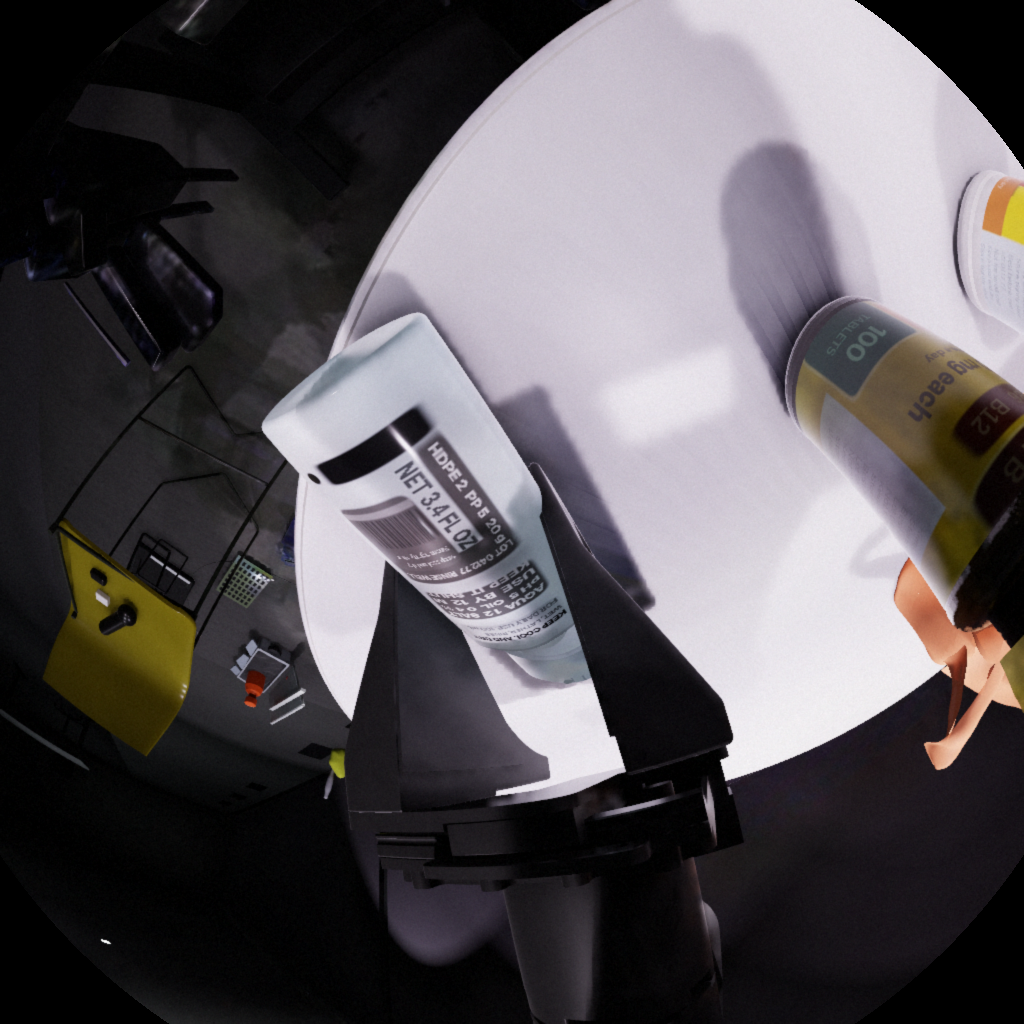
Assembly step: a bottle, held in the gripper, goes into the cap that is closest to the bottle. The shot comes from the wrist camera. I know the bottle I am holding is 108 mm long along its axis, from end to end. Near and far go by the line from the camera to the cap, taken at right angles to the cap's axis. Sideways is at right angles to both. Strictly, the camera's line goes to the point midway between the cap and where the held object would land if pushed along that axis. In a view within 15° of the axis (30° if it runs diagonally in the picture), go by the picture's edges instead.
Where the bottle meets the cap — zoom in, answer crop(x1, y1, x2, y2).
crop(450, 440, 720, 710)
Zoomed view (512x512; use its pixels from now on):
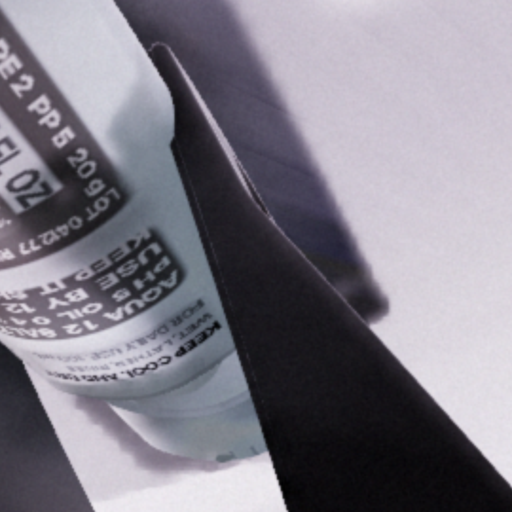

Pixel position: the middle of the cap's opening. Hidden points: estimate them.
[206, 343]

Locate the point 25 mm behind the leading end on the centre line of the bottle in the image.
[121, 283]

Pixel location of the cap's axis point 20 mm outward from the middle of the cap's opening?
[163, 285]

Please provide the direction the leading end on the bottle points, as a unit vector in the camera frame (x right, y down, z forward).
[0.45, 0.64, 0.62]

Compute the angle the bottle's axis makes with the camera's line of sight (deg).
37

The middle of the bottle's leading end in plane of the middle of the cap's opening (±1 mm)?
yes

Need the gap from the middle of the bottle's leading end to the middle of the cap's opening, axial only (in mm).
0.4

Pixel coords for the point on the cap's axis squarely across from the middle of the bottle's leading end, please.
[205, 342]

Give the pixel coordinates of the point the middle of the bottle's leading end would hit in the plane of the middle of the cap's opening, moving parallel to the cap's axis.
[182, 353]

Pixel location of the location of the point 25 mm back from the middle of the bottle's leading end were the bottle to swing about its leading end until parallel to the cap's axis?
[124, 279]

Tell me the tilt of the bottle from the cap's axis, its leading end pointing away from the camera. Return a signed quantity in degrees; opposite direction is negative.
1

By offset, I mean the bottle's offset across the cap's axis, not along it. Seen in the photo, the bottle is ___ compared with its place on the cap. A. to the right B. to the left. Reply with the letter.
B

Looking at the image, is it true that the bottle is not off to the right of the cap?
Yes

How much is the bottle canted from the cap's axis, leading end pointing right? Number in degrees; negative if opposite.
2

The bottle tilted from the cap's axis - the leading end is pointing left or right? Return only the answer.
right
